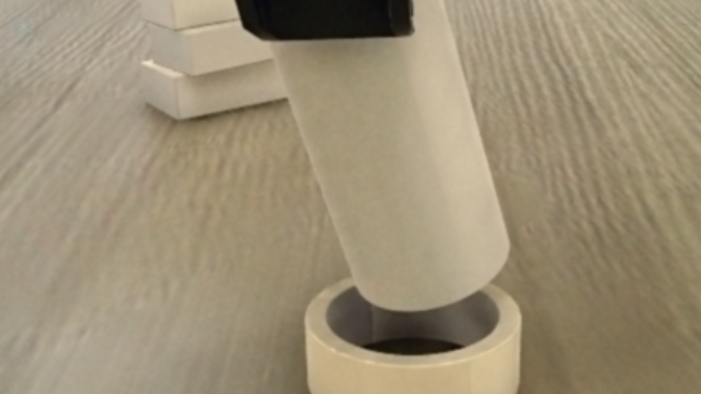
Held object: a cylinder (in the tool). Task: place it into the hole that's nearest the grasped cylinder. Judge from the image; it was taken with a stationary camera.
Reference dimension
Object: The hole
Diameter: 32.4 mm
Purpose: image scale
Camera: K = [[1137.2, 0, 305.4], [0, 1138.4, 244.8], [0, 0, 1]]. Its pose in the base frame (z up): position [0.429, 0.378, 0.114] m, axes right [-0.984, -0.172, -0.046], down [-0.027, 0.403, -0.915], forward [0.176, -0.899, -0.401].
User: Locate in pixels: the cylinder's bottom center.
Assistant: (431, 261)
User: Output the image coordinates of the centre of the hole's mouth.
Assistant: (412, 312)
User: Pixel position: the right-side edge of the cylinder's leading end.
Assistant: (509, 244)
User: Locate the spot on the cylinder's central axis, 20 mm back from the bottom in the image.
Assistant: (402, 171)
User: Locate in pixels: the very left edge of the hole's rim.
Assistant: (325, 312)
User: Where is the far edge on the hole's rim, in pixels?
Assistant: (412, 275)
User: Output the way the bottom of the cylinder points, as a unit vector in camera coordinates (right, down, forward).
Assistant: [0.31, 0.80, 0.52]
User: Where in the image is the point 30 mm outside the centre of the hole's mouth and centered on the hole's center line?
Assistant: (410, 163)
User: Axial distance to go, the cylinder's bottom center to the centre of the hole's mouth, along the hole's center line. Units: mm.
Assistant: 12 mm
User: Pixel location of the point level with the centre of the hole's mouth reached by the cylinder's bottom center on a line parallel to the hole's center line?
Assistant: (431, 317)
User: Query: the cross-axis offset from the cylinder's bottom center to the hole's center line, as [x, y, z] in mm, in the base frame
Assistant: [3.8, -1.9, 0.0]
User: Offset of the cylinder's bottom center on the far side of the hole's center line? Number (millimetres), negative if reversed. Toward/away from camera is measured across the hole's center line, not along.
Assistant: -2
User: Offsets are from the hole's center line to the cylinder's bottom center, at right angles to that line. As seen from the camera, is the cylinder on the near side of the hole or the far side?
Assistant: near
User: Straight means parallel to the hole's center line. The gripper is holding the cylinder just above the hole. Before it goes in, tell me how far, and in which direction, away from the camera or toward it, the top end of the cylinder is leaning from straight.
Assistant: 11 degrees, toward the camera
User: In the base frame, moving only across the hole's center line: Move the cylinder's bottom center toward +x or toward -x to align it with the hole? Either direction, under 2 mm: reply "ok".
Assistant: +x
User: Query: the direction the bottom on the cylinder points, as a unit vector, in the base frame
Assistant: [-0.24, -0.20, -0.95]
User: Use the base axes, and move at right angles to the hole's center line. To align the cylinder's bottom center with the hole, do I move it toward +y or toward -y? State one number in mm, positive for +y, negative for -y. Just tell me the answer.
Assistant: -2
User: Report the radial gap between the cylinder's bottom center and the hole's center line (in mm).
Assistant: 4
